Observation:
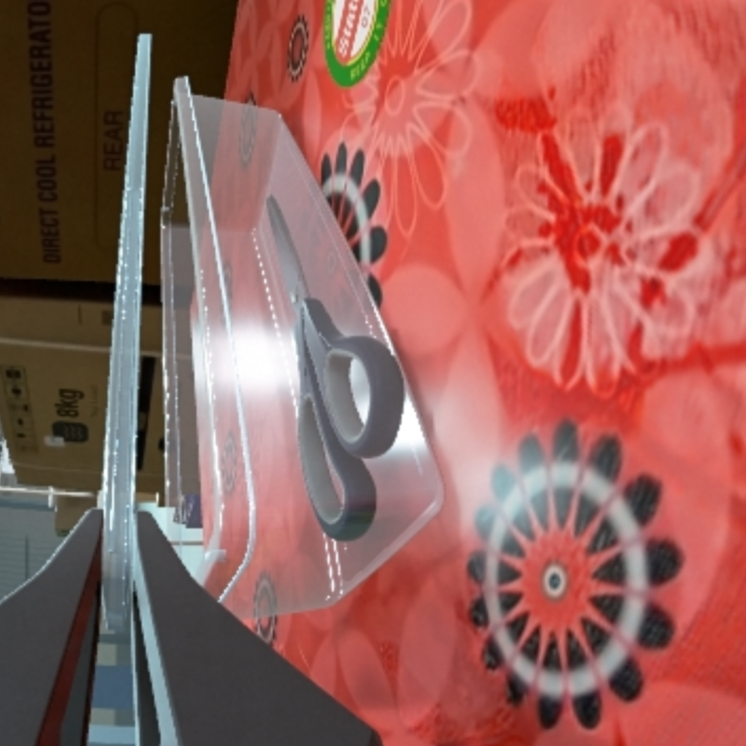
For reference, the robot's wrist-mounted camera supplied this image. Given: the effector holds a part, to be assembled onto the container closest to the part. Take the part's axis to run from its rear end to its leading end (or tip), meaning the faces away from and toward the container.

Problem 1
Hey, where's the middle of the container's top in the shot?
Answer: (174, 292)
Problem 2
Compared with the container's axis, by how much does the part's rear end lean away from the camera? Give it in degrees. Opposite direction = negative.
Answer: 0.3
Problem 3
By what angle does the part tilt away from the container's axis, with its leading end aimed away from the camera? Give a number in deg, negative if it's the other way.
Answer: -0.3
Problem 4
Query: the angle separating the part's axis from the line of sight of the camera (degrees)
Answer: 89.4 degrees
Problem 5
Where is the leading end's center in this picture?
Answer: (138, 268)
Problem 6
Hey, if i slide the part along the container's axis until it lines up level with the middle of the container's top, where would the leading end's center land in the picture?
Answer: (175, 270)
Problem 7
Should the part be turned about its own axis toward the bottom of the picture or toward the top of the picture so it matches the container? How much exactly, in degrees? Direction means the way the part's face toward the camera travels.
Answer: up, 6.7 degrees
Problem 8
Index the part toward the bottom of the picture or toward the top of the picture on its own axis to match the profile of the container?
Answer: up
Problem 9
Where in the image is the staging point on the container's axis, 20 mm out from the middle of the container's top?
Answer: (129, 290)
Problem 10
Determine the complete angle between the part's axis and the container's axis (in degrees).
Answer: 0.3 degrees
